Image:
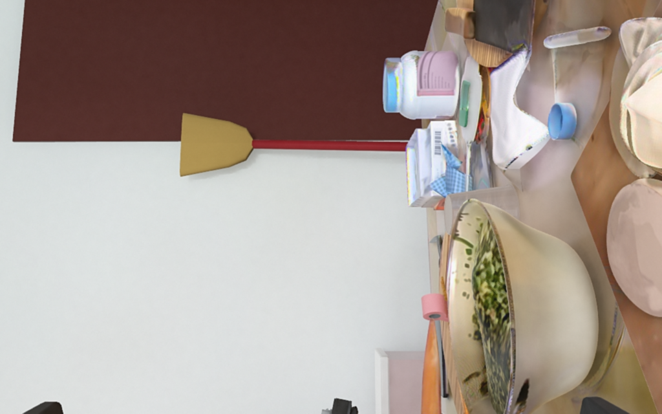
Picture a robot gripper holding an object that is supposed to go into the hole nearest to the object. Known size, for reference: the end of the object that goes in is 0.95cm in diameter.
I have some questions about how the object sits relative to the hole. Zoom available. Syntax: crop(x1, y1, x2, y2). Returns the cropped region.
crop(370, 280, 470, 380)
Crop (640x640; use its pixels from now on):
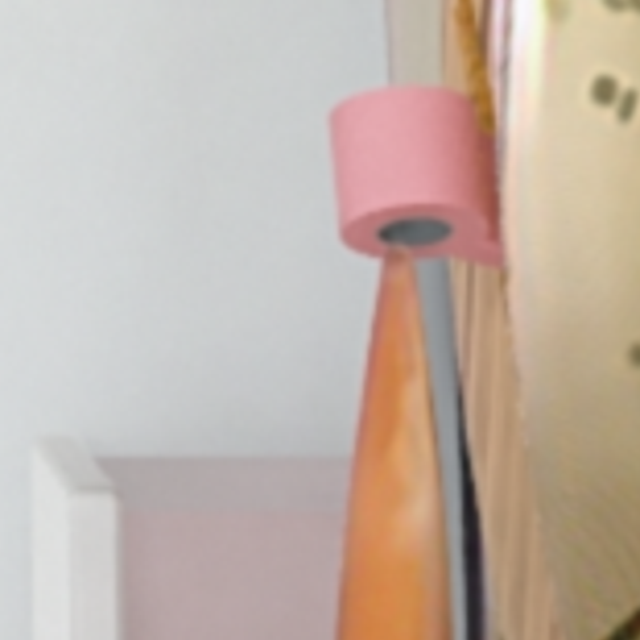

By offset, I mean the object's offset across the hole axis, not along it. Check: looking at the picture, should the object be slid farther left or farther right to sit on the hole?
Farther right

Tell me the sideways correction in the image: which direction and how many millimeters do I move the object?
Right, 4 mm

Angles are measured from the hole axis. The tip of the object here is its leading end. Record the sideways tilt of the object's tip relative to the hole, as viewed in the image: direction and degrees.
Right, 7°

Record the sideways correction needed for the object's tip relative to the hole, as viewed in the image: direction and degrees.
Left, 7°

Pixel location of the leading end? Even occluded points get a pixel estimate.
x=398, y=245

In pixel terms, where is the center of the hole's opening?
x=414, y=232

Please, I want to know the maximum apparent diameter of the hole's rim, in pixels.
69 px

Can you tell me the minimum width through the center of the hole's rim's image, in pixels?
26 px

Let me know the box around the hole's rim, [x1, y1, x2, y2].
[380, 219, 448, 245]

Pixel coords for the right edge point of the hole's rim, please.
x=449, y=229

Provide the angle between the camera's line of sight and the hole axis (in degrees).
68°

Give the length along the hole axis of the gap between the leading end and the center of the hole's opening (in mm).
3 mm

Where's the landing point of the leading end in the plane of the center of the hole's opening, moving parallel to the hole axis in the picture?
x=397, y=233

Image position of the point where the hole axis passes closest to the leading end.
x=416, y=245
